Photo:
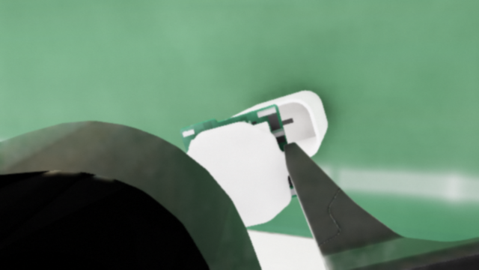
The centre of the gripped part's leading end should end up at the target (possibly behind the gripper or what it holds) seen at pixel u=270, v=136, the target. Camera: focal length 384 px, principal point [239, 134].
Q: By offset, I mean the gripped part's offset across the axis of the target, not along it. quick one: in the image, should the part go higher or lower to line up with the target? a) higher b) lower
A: a
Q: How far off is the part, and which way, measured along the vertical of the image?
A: 3 mm toward the bottom
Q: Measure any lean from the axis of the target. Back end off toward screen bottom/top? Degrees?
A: Toward screen bottom, 7°
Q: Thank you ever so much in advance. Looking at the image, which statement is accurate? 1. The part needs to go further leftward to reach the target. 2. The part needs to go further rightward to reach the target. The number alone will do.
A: 2
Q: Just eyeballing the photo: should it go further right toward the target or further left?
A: It should go further right.
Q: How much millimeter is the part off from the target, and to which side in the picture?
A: 2 mm to the left
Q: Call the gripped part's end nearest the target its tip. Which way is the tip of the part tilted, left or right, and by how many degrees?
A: Left, 13 degrees
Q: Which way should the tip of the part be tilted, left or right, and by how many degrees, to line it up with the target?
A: Right, 13 degrees
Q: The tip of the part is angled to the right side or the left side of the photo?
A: It is angled to the left side.
